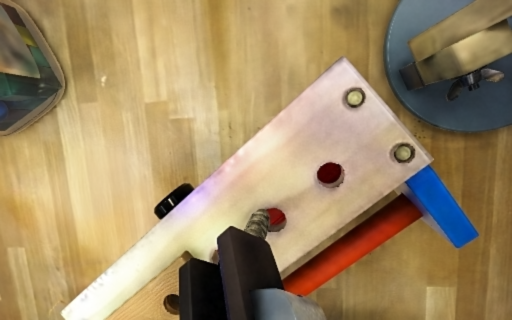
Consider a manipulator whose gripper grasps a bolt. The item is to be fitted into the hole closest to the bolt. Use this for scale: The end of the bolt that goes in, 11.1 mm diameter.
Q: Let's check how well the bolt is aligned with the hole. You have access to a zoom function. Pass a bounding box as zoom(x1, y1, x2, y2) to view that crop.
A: zoom(230, 160, 330, 260)
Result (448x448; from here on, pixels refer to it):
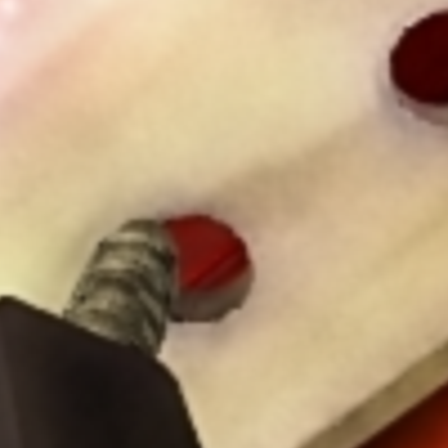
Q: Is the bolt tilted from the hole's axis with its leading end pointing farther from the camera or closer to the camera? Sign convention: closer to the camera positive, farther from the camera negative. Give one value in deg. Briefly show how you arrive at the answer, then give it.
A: If it were straight, the bolt would be seen about 22° from end-on
It's seen about 27° from end-on
Its tail end leans 27 - 22 = 5° farther from the camera, so its leading end points closer to the camera
Answer: 5
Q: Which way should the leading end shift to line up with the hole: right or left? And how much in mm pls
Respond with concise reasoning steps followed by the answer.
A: Leading end at (144, 246), hole at (195, 270)
Gap along the axis ≈ 0.9 mm
Pushed straight in, it lands at (145, 244)
Its miss has a component of 54.8 px left
Scale that way ≈ 7.91 px/mm
Offset = 54.8 / 7.91 = 6.9 mm
Answer: right, 6.9 mm
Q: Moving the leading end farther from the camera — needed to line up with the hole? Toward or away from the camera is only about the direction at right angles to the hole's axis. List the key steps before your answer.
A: Leading end at (144, 246), hole at (195, 270)
Gap along the axis ≈ 0.9 mm
Pushed straight in, it lands at (145, 244)
Its miss has a component of 10.0 px closer to the camera
Scale that way ≈ 7.42 px/mm
Offset = 10.0 / 7.42 = 1.3 mm
Answer: yes
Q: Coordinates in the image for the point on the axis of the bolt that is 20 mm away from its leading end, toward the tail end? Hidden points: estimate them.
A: (113, 325)
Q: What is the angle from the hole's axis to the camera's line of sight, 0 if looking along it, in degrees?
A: 22°
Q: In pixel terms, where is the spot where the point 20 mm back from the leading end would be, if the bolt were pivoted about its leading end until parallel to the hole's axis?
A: (120, 311)
